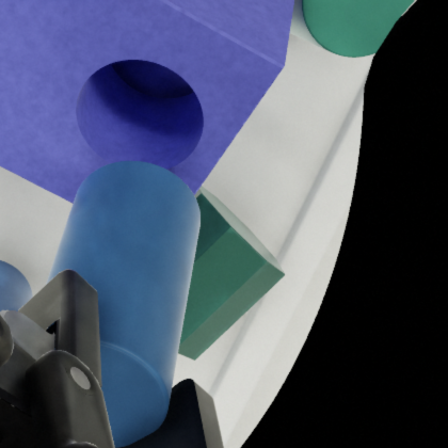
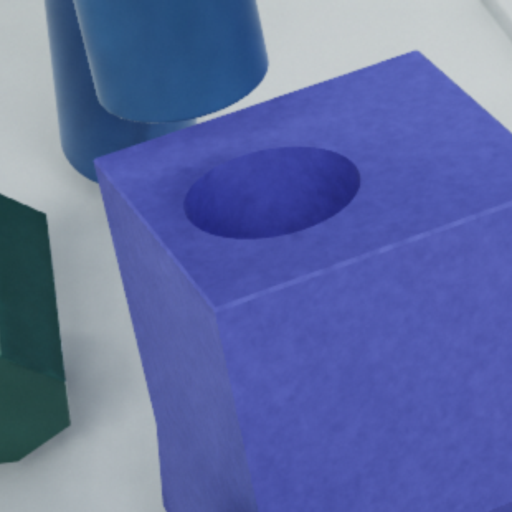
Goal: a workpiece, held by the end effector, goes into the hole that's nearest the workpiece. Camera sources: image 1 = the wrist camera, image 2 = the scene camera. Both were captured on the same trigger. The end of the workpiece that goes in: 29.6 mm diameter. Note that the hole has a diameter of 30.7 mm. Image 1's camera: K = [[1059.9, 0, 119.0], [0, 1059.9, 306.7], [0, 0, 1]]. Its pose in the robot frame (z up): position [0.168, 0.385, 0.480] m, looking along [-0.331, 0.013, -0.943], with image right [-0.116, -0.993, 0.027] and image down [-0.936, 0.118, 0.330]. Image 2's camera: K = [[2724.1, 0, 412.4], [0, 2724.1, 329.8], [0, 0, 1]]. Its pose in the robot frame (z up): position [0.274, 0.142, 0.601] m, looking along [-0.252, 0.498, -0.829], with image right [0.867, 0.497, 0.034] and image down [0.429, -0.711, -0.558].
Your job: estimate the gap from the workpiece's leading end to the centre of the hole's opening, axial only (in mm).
20.4 mm

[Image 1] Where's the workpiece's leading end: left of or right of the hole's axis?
right

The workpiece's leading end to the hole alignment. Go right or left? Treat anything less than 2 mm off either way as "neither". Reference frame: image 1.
left

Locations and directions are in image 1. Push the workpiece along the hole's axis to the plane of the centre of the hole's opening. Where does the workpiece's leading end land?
[151, 164]

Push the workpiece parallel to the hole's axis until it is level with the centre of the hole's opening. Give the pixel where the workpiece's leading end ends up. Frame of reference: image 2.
[205, 184]

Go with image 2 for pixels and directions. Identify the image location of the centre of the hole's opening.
[272, 191]

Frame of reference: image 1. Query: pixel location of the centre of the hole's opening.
[139, 118]

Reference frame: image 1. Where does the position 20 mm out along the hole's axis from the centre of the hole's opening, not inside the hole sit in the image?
[123, 164]

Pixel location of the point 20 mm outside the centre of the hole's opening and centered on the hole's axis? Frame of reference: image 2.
[251, 88]

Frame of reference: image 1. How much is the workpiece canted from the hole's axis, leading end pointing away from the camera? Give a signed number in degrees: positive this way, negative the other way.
1

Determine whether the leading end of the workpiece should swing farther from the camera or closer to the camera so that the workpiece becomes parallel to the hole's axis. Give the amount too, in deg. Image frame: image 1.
closer, 1°

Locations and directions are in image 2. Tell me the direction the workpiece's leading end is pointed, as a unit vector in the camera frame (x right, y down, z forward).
[0.15, 0.82, 0.56]

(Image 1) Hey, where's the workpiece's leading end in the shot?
[137, 213]

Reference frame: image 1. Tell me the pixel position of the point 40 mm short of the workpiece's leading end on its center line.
[107, 328]

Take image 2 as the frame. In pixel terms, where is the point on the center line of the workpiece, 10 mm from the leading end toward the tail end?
[171, 28]

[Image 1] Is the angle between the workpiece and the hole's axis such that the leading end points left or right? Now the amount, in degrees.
left, 1°

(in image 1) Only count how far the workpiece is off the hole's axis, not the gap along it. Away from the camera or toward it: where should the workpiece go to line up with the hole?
Toward it

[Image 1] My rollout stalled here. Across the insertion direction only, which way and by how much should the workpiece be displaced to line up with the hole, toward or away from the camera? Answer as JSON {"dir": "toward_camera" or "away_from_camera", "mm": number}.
{"dir": "toward_camera", "mm": 11.5}

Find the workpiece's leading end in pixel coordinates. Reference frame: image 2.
[183, 80]
